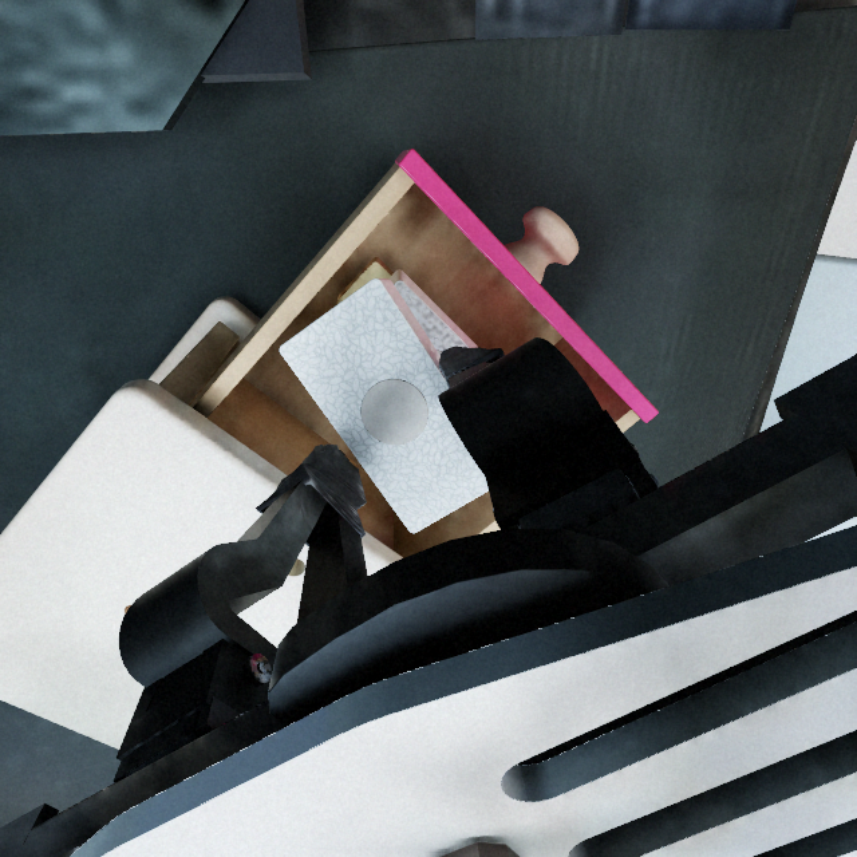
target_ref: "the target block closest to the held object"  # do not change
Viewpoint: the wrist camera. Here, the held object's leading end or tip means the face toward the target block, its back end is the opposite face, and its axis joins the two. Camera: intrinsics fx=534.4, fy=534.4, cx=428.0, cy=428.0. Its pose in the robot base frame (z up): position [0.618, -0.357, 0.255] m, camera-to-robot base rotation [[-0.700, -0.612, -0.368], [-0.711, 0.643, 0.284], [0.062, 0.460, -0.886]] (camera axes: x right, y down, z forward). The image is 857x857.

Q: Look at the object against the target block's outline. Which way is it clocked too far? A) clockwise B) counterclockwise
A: A
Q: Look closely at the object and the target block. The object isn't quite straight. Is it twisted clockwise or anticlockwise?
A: clockwise
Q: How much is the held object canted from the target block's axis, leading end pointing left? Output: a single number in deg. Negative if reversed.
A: -7
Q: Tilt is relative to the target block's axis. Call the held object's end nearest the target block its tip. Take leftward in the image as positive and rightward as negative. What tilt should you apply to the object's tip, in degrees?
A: 7°
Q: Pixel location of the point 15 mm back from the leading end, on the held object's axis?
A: (397, 409)
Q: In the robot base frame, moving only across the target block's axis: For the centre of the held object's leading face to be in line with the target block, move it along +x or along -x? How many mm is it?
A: 12.0 mm -x
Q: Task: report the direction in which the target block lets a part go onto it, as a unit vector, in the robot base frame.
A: [0.00, 0.00, -1.00]
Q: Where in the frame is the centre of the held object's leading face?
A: (403, 399)
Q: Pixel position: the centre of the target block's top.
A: (432, 375)
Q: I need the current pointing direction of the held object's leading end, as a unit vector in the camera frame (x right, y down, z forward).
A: [0.08, -0.26, 0.96]
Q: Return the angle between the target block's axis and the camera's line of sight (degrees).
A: 22
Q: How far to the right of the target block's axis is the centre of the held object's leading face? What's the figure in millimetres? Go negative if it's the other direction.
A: -11.1
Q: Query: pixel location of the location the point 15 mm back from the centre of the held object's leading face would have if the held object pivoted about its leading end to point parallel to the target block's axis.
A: (404, 419)
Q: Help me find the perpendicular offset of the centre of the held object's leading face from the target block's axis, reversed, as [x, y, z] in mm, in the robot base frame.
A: [-12.0, -4.6, 0.0]
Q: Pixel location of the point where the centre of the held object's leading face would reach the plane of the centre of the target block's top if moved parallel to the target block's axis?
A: (401, 363)
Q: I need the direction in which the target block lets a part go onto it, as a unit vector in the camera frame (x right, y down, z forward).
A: [-0.06, -0.46, 0.89]
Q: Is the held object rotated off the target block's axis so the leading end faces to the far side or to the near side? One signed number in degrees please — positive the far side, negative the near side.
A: 13
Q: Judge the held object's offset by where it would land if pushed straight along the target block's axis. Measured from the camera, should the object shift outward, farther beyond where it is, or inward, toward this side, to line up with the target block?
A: Outward
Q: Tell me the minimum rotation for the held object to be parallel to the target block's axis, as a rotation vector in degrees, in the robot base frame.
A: [-3, -14, 0]
